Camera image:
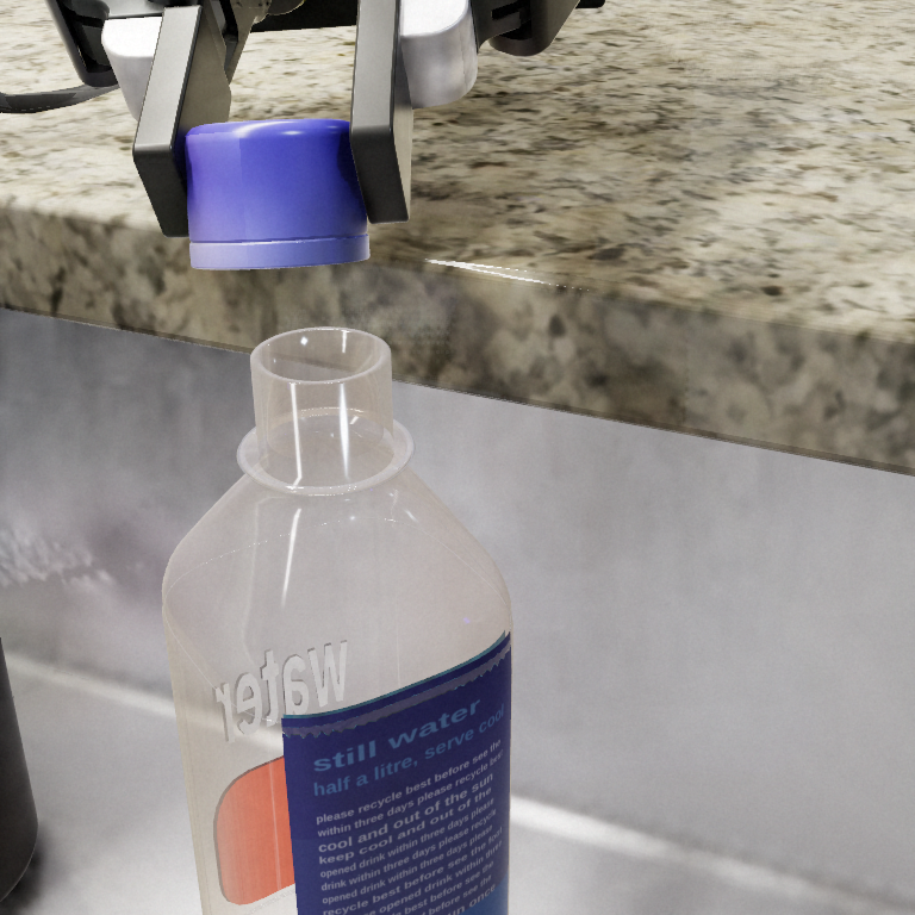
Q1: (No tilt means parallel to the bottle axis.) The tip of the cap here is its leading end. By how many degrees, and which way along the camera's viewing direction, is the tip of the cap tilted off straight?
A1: 17° toward the camera
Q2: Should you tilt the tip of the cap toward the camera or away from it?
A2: away
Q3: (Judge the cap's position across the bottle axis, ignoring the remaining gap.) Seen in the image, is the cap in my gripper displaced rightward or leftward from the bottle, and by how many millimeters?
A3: Leftward, 5.9 mm
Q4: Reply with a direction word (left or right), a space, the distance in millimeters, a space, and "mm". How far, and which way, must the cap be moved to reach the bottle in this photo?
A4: right 5.9 mm
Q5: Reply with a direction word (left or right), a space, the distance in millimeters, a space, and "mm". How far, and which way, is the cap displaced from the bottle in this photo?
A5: left 5.9 mm
